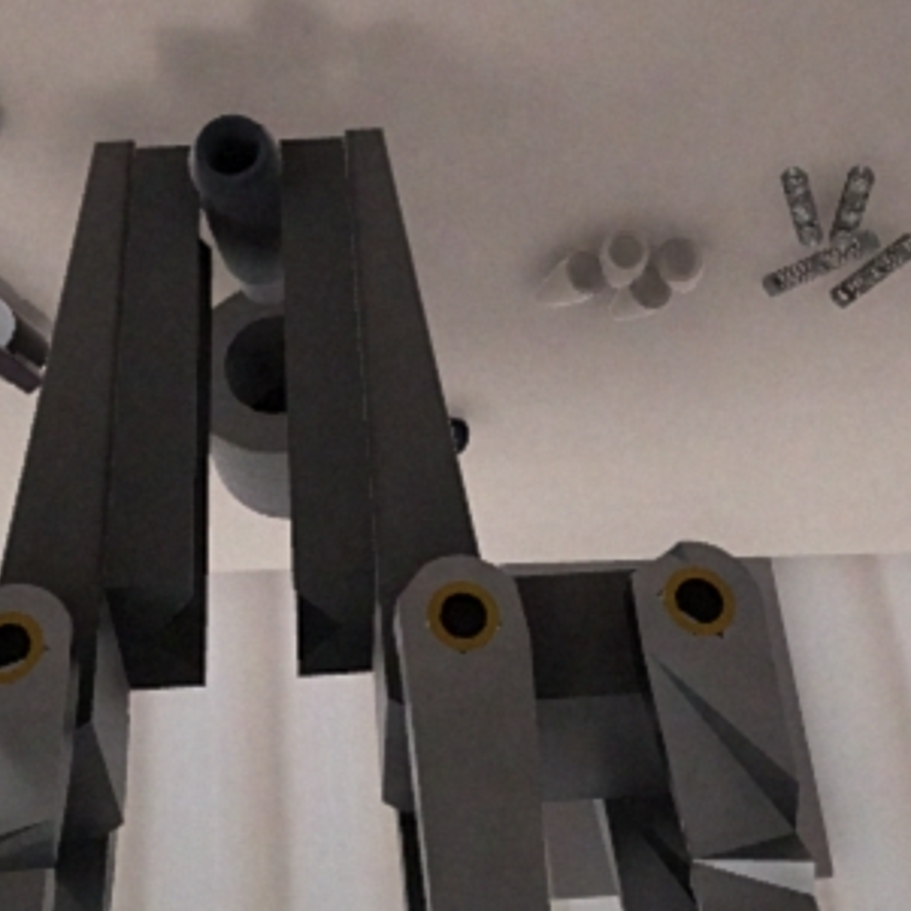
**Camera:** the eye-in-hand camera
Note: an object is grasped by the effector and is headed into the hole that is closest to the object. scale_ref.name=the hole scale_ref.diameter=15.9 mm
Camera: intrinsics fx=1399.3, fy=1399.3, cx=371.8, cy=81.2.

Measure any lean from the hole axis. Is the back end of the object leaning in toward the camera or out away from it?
toward

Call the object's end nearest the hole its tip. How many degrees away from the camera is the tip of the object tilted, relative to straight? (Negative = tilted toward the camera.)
9°

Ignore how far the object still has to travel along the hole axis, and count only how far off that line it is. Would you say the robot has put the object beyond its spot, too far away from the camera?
Yes

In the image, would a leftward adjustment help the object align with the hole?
Yes
